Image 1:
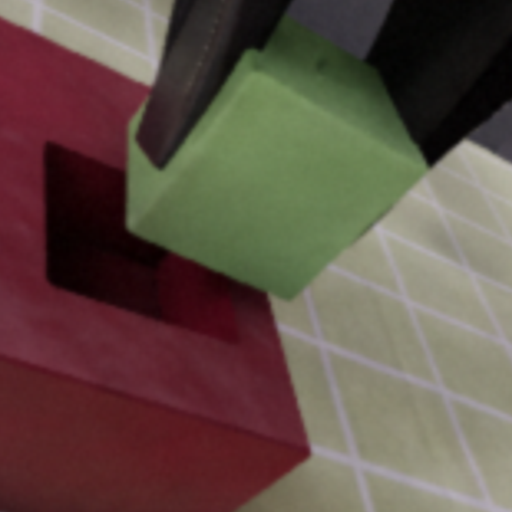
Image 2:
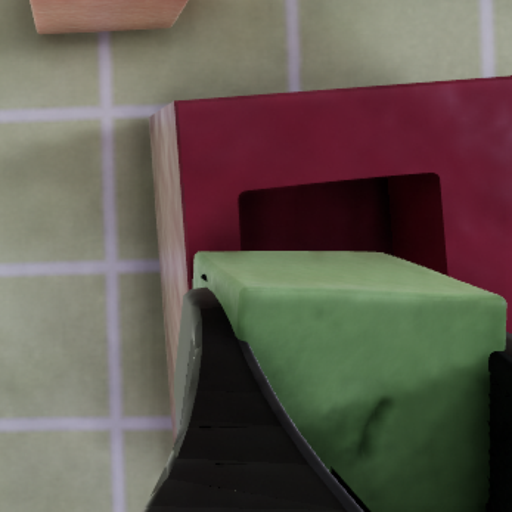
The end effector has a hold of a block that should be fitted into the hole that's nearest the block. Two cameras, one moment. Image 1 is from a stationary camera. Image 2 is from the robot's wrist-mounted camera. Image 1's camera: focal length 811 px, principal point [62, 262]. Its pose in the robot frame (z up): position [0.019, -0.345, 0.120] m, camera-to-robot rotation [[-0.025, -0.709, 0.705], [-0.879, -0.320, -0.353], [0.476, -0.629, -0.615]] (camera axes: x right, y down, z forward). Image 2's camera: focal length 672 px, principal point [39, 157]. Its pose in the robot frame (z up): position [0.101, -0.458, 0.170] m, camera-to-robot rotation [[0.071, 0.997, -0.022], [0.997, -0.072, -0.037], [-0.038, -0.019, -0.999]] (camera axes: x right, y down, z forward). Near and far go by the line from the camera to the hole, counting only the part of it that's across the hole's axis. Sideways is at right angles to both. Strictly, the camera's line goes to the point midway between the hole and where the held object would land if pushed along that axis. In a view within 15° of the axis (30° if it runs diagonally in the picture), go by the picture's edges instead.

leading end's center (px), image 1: [206, 209]
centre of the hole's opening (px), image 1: [139, 239]
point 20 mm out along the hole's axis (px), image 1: [204, 162]
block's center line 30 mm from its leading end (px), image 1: [310, 90]
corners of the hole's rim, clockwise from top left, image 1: [43, 137], [210, 207], [244, 352], [45, 282]
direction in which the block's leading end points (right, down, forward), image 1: [-0.48, 0.63, 0.61]
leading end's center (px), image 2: [286, 344]
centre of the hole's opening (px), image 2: [344, 279]
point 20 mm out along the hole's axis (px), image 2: [395, 299]
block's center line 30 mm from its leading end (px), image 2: [358, 401]
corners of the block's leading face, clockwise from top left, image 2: [192, 245], [387, 252], [382, 444], [186, 435]
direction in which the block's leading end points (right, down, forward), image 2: [0.04, 0.02, 1.00]
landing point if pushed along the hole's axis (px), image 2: [278, 337]
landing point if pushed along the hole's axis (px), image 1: [192, 225]
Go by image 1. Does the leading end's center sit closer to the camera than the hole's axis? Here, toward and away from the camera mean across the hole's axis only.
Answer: no
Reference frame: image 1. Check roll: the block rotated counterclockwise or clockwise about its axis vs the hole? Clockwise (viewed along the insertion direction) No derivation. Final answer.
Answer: clockwise
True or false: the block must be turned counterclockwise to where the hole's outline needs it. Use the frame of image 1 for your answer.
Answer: True
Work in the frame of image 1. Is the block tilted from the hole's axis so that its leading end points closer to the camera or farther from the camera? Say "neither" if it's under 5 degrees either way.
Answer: neither
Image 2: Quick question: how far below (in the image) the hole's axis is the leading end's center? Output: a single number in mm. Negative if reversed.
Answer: 16
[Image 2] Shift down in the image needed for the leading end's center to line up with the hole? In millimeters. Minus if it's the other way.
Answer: -16
